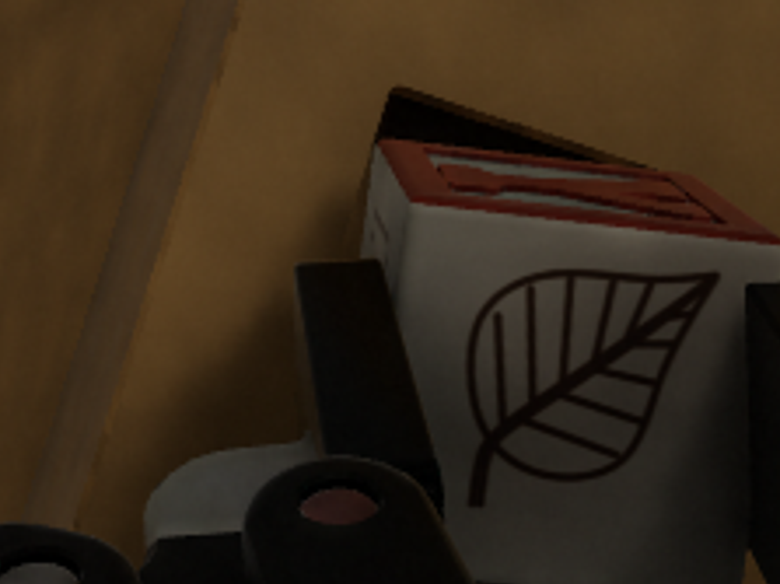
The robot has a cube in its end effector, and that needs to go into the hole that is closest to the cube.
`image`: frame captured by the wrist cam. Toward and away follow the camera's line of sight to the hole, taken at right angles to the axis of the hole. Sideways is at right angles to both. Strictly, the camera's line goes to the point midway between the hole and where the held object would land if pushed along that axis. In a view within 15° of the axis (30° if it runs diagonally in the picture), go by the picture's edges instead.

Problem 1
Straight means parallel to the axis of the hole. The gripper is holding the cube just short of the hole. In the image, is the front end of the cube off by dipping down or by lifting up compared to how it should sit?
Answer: up

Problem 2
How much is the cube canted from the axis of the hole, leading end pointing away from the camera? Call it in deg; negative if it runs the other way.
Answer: +6

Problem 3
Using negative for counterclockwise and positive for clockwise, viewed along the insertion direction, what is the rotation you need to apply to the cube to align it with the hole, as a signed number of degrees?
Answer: +12°

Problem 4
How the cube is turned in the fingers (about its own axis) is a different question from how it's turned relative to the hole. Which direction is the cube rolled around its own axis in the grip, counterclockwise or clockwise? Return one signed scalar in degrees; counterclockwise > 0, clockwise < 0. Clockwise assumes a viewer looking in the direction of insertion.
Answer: -9

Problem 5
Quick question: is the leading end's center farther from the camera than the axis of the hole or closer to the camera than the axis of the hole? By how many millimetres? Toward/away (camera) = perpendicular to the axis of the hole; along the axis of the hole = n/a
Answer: 2.8 mm closer
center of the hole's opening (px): (496, 291)
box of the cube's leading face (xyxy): [333, 135, 698, 492]
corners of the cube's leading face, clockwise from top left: (373, 135), (698, 173), (656, 492), (333, 456)
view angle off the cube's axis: 16 deg
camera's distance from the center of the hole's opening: 21.1 cm
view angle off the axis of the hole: 19 deg
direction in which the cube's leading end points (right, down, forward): [-0.02, -0.05, 1.00]
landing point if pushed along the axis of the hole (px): (466, 294)
